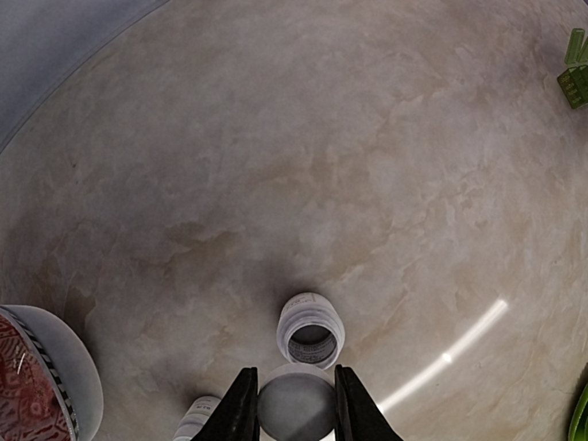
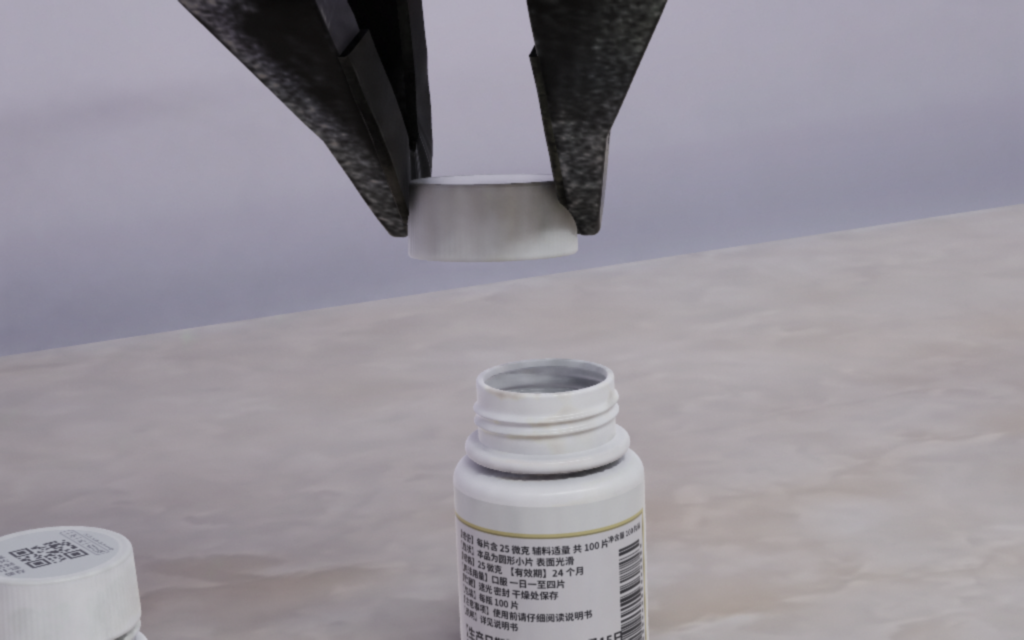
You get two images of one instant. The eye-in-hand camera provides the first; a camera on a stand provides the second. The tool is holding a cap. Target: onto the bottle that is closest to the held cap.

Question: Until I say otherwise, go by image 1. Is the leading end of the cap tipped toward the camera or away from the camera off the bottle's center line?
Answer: Away
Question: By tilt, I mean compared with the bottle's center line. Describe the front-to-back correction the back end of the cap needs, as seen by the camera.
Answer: Leaning away from the camera
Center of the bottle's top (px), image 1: (312, 348)
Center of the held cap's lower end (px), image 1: (298, 398)
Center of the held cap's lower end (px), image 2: (493, 253)
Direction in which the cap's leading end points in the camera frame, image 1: [0.02, 0.22, 0.98]
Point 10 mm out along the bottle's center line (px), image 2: (543, 320)
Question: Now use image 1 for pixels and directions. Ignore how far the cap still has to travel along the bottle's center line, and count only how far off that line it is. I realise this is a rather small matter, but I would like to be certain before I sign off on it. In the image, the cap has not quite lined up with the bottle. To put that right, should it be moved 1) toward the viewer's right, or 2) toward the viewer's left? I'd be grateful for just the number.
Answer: 1
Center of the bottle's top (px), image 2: (545, 375)
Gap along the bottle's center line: 0.0248 m
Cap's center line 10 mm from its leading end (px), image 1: (298, 408)
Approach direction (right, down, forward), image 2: [0.04, 0.97, 0.25]
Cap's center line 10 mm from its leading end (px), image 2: (491, 194)
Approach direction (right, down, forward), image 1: [0.01, 0.10, 1.00]
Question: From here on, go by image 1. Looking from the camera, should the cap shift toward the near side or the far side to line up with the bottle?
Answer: Near side
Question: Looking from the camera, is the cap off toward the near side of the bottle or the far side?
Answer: Far side
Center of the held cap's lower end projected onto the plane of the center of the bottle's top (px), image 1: (298, 372)
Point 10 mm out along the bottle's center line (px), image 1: (313, 356)
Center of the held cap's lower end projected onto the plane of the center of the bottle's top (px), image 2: (498, 394)
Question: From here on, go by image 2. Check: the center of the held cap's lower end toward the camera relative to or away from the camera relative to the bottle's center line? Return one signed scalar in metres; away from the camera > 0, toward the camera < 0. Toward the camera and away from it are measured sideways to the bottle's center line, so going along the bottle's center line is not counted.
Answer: -0.0106
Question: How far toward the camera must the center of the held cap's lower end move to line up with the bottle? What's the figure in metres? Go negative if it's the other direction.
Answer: -0.0106
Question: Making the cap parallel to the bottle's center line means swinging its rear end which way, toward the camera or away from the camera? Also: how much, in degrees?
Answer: Toward, 7°
